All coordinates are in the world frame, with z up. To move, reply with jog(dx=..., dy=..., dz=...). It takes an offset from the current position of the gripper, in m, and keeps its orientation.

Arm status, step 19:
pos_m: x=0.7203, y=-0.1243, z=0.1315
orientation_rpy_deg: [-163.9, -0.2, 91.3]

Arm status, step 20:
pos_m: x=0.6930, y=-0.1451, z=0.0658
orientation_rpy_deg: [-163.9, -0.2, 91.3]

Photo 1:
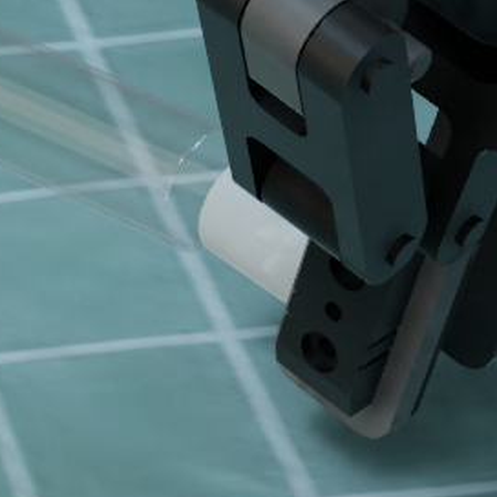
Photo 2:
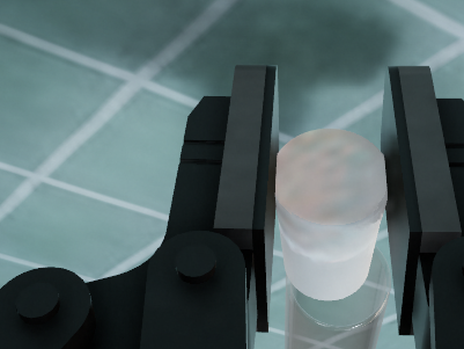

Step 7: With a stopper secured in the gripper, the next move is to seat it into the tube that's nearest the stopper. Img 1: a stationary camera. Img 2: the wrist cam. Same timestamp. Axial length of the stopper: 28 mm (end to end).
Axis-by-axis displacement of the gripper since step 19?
x=-0.0273, y=-0.0208, z=-0.0657
